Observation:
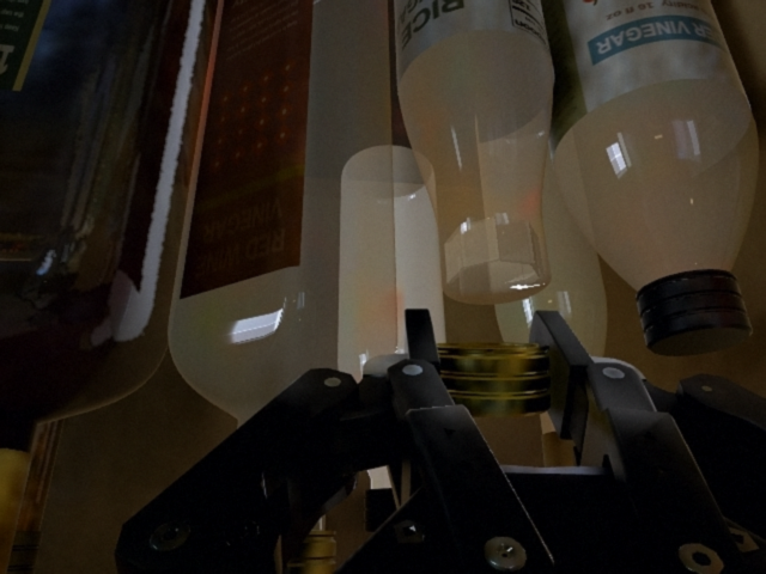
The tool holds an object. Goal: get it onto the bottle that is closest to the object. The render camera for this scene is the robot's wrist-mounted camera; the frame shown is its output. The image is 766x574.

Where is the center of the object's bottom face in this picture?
[487, 344]
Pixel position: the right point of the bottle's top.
[551, 278]
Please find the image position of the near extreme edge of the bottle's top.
[494, 259]
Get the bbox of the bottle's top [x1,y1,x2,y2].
[441, 259, 551, 304]
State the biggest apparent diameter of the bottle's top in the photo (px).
110 px
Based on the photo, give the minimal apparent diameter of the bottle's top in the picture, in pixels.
44 px
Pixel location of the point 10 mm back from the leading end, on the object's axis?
[487, 379]
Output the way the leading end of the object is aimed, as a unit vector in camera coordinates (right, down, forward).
[0.00, -1.00, 0.05]
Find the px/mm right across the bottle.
3.4
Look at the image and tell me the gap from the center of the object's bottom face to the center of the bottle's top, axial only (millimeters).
19 mm
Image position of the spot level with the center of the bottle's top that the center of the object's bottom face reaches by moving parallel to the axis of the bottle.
[481, 284]
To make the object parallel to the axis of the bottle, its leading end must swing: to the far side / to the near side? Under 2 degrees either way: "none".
Far side
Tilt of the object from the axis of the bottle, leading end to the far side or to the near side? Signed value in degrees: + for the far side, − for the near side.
-21
